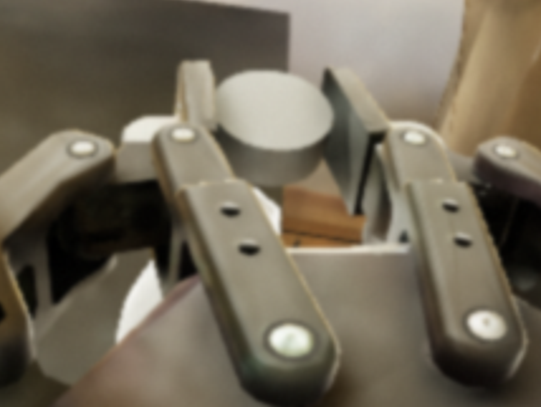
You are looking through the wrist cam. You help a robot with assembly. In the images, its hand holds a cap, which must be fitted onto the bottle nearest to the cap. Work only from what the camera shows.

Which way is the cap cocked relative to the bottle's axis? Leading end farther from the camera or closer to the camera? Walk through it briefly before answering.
If it were straight, the cap would be seen about 52° from end-on
It's seen about 48° from end-on
Its top leans 52 - 48 = 4° closer to the camera, so its leading end points farther from the camera
Final answer: Farther
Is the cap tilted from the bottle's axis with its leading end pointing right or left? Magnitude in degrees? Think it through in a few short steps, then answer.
Leading end at [265, 143]
10 mm back along its center line: [271, 113]
If it were straight, that would be at [272, 111]
The difference has a component of 0.2 px left
At about 4.1 px/mm, that's 0.2 / 4.1 = 0.0 mm
Its top leans asin(0.0 / 10) = 0° that way
Final answer: 0 deg
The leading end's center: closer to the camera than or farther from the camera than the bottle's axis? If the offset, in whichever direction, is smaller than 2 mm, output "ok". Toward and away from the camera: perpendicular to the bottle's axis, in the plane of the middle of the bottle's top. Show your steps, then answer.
Leading end at [265, 143], bottle at [236, 214]
Gap along the axis ≈ 20.3 mm
Pushed straight on, it lands at [254, 201]
Its miss has a component of 16.4 px farther from the camera
Scale that way ≈ 2.56 px/mm
Offset = 16.4 / 2.56 = 6.4 mm
Final answer: Farther
